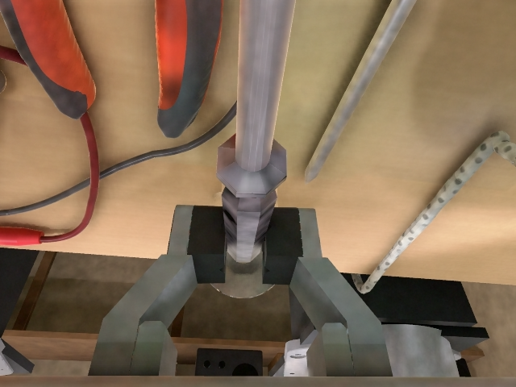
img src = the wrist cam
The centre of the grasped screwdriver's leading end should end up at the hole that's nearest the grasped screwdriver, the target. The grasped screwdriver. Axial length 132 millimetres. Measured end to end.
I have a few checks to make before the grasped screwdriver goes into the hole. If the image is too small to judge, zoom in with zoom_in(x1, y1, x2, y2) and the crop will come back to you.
zoom_in(180, 190, 280, 290)
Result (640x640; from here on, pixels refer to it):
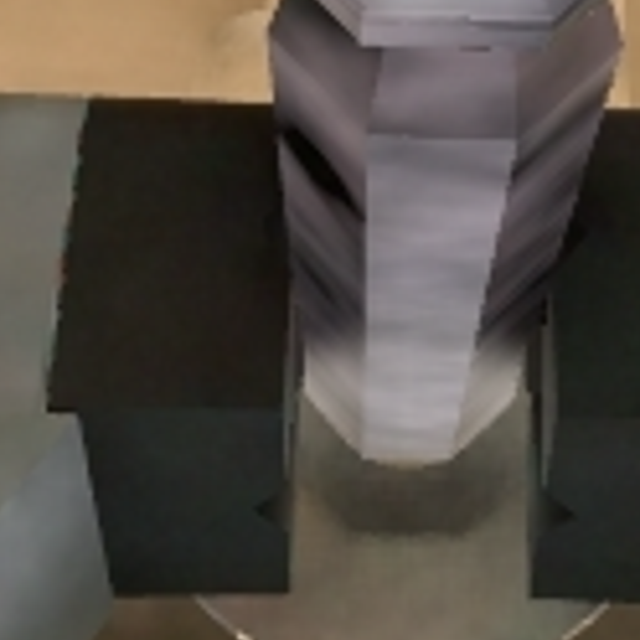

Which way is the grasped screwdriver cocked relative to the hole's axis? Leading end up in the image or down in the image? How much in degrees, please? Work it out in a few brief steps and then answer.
Leading end at [407, 382]
50 mm back along its center line: [436, 93]
If it were straight, that would be at [421, 247]
The difference has a component of 155.3 px up in the image
At about 27.43 px/mm, that's 155.3 / 27.43 = 5.7 mm
Its tail end leans asin(5.7 / 50) = 7° that way, so its leading end points down in the image
Answer: 7° down

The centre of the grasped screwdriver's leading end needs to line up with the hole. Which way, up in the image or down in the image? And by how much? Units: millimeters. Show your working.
Leading end at [407, 382], hole at [408, 394]
Gap along the axis ≈ 3.3 mm
Pushed straight in, it lands at [407, 387]
Its miss has a component of 6.7 px up in the image
Scale that way ≈ 17.26 px/mm
Offset = 6.7 / 17.26 = 0.4 mm
Answer: 0.4 mm down

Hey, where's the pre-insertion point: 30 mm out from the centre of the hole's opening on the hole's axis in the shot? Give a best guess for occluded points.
[414, 334]
